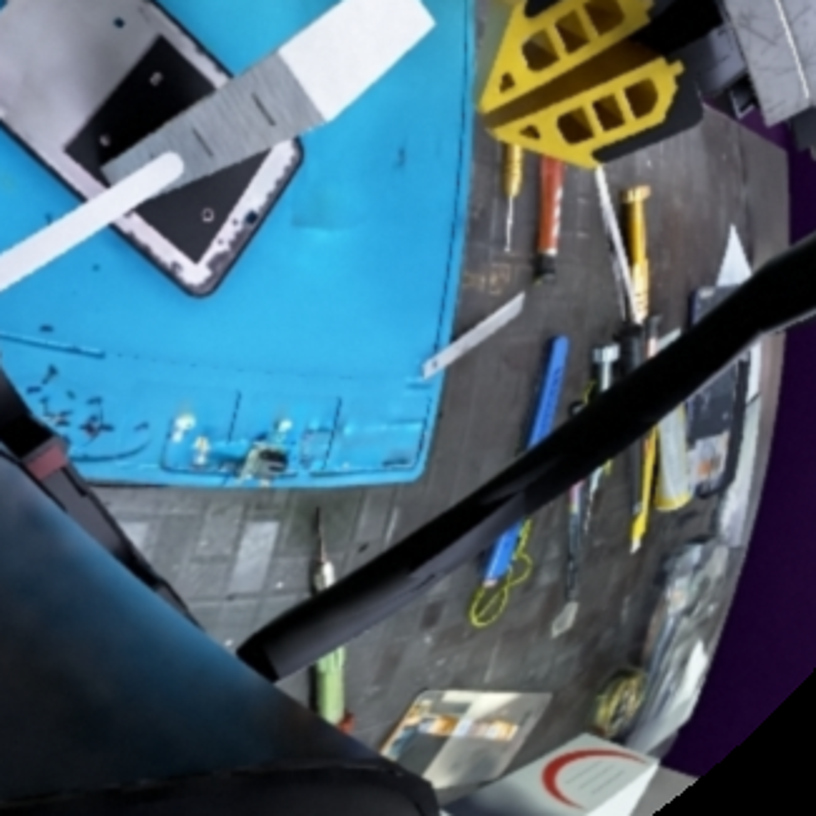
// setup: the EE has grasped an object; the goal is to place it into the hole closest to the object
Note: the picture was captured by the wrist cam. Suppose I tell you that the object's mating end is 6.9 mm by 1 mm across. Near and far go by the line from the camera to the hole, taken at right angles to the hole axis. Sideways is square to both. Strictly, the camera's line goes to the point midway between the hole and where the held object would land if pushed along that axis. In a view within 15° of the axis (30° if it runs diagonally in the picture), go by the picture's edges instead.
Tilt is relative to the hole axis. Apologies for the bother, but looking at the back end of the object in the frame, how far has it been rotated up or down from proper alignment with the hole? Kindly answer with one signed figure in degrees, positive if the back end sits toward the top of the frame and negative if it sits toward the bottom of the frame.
+2°

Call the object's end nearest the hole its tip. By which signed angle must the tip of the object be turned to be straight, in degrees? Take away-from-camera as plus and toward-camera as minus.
+3°

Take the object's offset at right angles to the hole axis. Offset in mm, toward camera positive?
-3 mm
